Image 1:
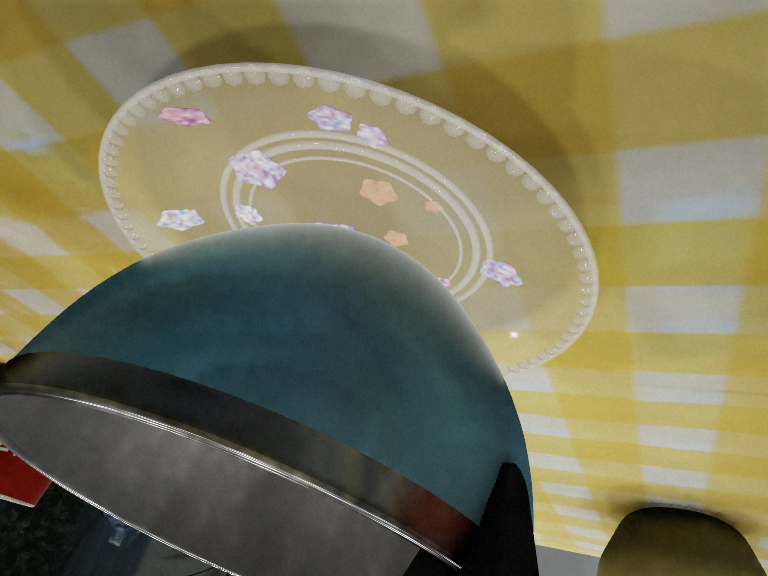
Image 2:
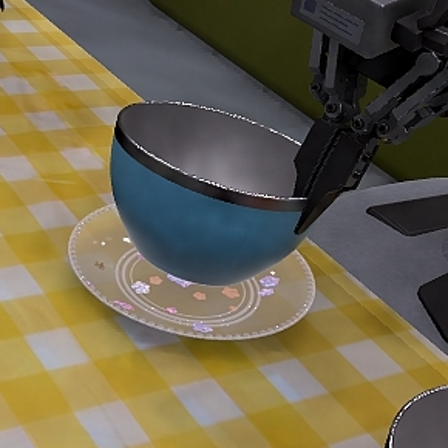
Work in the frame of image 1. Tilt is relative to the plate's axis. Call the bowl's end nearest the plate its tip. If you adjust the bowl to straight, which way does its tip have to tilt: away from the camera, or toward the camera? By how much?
Toward the camera, 5.6 degrees
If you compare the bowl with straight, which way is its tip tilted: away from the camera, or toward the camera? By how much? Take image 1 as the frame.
Away from the camera, 5.6 degrees
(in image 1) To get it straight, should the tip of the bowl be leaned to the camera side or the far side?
Lean it 5.6° to the camera side.
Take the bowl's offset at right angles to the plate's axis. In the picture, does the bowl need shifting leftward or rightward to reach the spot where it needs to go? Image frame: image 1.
It needs shifting leftward.
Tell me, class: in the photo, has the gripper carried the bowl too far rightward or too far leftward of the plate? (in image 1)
It has carried it too far rightward.
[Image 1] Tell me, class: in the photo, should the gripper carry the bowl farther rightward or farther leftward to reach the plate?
It should carry it farther leftward.
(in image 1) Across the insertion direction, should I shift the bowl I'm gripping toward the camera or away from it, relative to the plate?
I should shift it toward the camera.
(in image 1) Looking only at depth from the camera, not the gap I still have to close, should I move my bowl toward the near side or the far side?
Toward the near side.
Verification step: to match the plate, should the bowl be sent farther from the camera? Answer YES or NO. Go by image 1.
NO
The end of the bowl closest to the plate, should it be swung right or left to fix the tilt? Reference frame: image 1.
It should be swung left.
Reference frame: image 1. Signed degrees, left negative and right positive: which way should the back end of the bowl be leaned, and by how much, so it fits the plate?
+5.8°
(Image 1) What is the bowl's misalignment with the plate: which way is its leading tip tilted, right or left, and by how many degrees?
Right, 5.8 degrees
